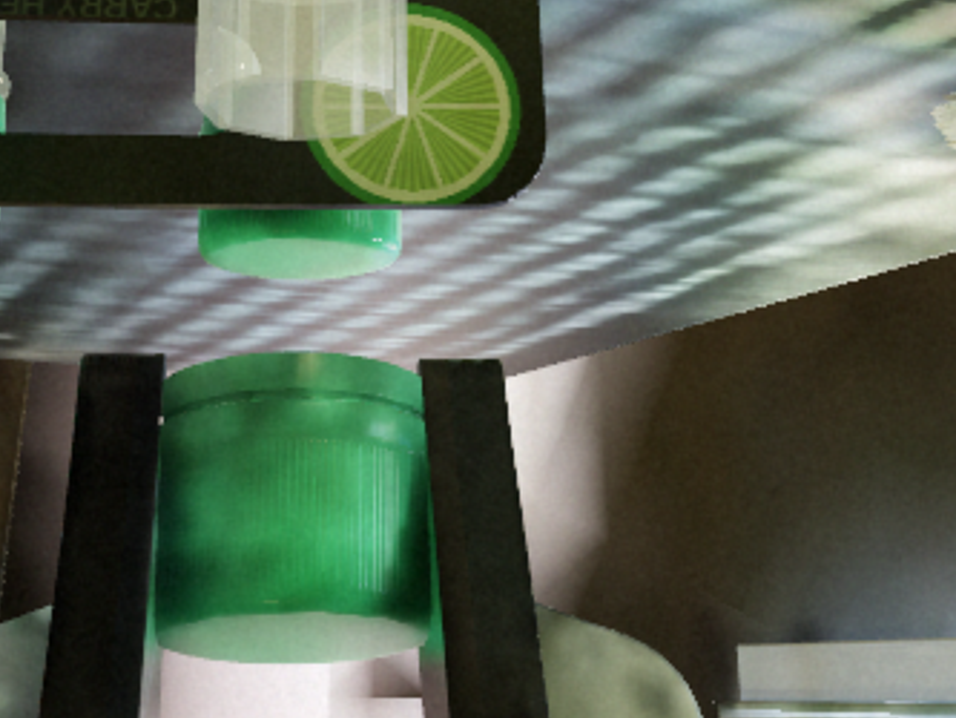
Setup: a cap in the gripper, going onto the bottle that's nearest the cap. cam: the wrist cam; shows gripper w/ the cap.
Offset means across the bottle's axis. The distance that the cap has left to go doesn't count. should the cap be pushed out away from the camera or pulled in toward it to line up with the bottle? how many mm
pushed out away from the camera, 2.0 mm

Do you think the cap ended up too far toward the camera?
Yes

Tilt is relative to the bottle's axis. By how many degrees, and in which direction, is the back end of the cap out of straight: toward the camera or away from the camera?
9°, toward the camera
